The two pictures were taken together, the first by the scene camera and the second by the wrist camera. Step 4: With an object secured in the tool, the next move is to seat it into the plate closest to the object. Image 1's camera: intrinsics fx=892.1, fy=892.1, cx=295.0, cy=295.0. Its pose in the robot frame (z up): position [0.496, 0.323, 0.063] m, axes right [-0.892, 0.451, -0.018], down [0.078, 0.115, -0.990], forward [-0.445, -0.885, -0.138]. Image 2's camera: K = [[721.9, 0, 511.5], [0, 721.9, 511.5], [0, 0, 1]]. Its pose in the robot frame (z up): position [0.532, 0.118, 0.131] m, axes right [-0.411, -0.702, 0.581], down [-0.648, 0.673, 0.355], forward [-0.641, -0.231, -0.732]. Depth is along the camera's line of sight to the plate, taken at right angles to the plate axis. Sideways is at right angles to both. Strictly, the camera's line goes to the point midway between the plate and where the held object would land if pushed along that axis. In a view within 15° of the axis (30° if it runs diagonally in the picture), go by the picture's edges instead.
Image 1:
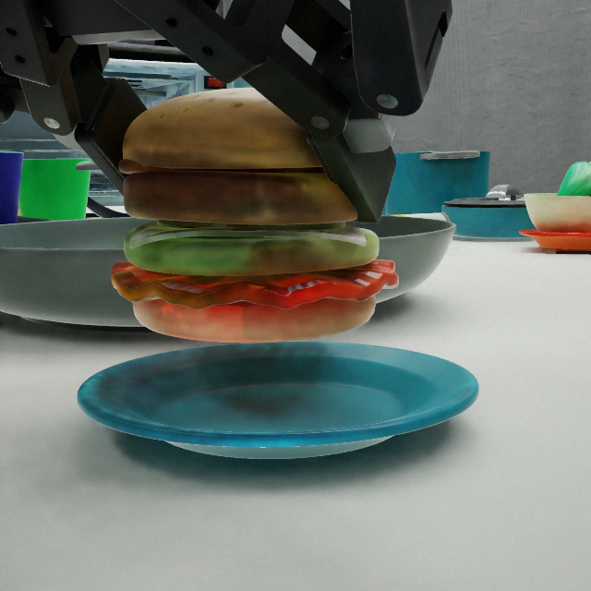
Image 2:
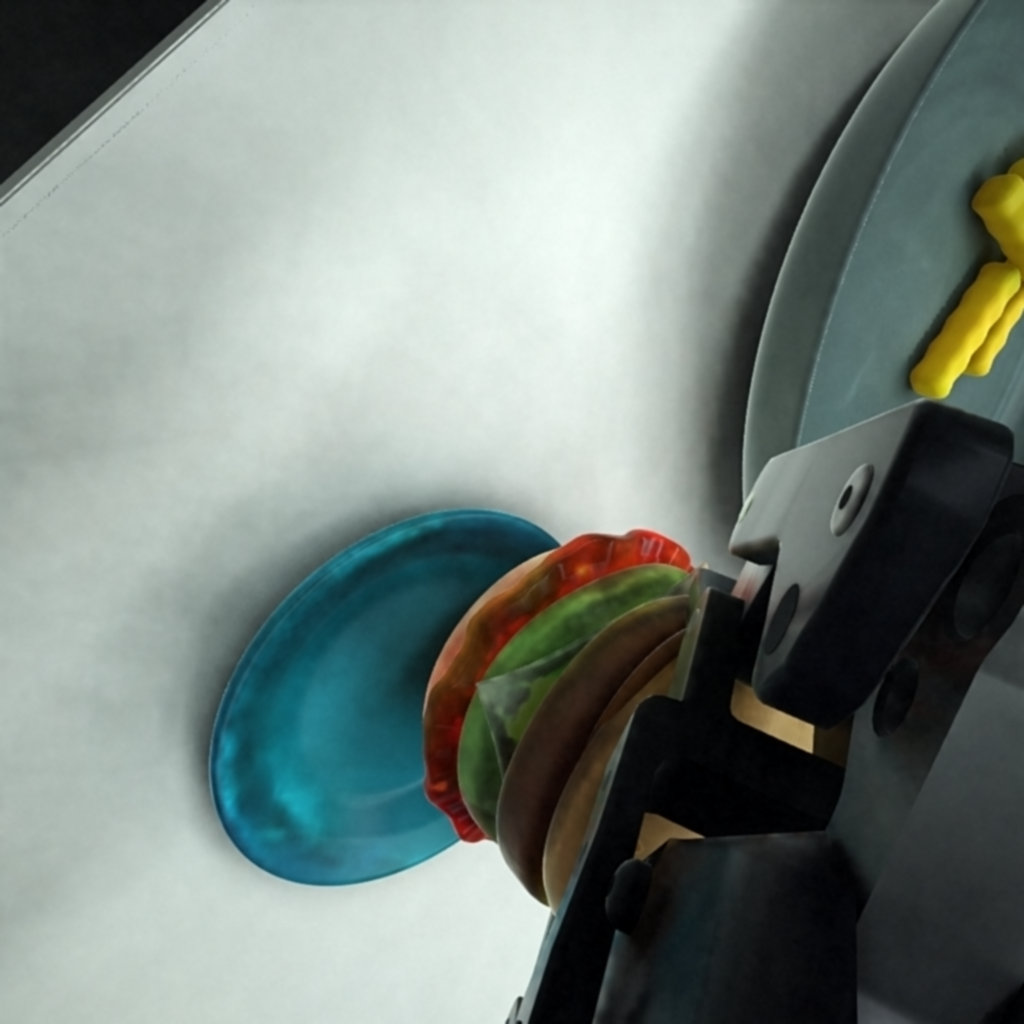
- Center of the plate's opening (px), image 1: (278, 377)
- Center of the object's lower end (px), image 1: (252, 323)
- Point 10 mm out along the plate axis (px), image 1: (277, 338)
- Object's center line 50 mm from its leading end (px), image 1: (252, 141)
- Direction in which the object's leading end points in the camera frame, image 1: [-0.01, 0.99, 0.15]
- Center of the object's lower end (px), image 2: (537, 664)
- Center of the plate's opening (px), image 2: (432, 708)
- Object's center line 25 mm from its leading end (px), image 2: (607, 726)
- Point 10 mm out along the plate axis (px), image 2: (454, 732)
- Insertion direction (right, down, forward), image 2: [-0.58, -0.36, 0.73]
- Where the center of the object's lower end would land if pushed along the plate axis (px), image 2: (512, 643)
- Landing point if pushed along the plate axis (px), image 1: (253, 358)

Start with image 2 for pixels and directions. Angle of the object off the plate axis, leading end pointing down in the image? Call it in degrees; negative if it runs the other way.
-1.1

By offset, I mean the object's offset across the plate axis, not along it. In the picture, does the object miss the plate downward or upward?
It misses upward in the picture.

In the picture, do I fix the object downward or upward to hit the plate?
Fix it downward in the picture.

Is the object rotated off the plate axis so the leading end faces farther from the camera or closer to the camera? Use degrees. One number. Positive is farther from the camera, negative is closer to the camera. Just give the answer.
-1.0

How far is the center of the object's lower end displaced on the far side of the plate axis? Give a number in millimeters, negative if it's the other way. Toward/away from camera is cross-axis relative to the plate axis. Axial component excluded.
5.4

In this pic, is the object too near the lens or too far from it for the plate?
Too far

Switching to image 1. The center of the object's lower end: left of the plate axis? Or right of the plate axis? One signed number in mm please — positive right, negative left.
-6.5

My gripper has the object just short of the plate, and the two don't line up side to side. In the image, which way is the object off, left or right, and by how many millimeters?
Left, 6.5 mm

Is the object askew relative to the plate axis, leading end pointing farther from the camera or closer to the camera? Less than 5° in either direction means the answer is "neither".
neither
